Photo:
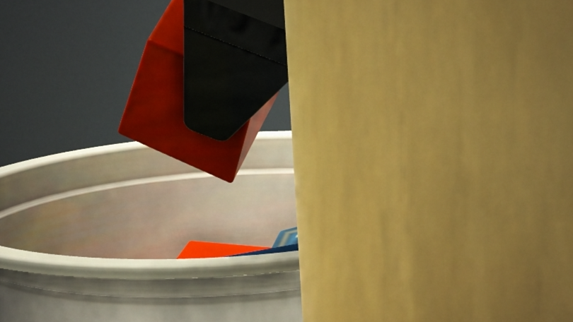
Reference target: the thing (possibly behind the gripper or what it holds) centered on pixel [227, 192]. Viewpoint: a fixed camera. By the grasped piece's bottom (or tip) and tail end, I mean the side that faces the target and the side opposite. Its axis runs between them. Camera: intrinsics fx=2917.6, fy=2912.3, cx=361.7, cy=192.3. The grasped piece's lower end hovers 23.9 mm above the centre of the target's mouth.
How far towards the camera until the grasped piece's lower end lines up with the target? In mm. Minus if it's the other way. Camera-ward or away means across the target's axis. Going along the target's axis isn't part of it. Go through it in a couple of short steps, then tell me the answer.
Bottom at (207, 98), target at (227, 192)
Gap along the axis ≈ 23.9 mm
Pushed straight in, it lands at (213, 193)
Its miss has a component of 0.2 px farther from the camera
Scale that way ≈ 0.82 px/mm
Offset = 0.2 / 0.82 = 0.2 mm
Final answer: 0.2
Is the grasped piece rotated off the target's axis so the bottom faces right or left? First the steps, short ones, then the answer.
Bottom at (207, 98)
10 mm back along its center line: (219, 67)
If it were straight, that would be at (204, 58)
The difference has a component of 14.6 px right
At about 4.08 px/mm, that's 14.6 / 4.08 = 3.6 mm
Its tail end leans asin(3.6 / 10) = 21° that way, so its bottom points left
Final answer: Left
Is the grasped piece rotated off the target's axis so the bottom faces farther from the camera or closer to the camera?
Farther
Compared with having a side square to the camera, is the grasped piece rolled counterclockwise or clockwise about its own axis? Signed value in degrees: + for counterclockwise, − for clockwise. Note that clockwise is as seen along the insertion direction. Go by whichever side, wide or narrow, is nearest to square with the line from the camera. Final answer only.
-4
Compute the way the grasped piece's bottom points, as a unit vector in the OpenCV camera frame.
[-0.34, 0.75, 0.56]
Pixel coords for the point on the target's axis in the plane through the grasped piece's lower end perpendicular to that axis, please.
(221, 98)
